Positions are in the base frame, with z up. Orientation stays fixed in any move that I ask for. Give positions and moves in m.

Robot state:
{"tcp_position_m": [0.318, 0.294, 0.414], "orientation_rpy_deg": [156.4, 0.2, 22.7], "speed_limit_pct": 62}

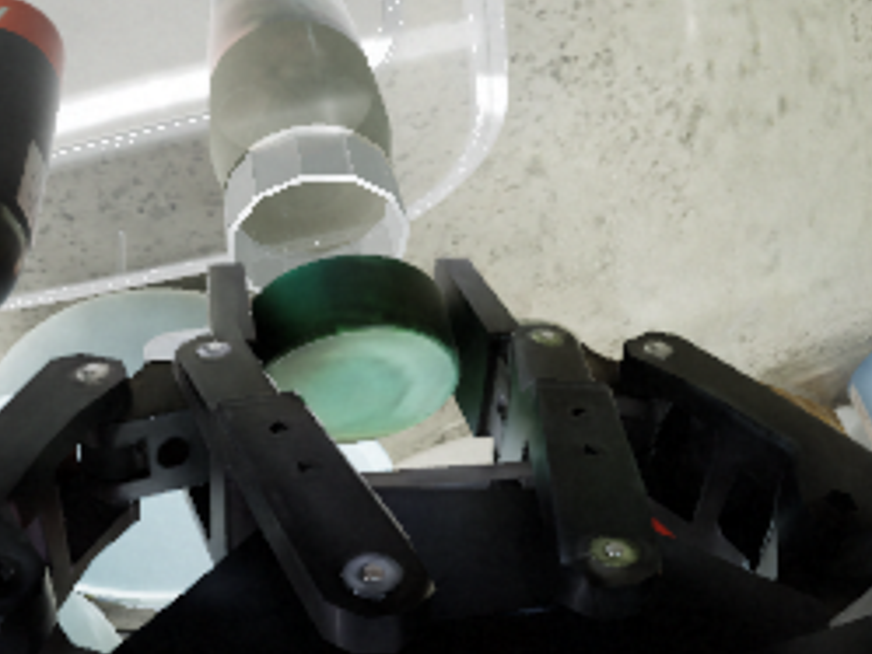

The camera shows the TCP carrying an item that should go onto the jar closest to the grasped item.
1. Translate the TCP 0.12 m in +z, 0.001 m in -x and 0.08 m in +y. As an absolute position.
[0.317, 0.374, 0.534]

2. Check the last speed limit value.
62%

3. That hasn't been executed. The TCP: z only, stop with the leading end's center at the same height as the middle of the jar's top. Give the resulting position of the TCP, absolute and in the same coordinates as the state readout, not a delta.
[0.318, 0.294, 0.405]
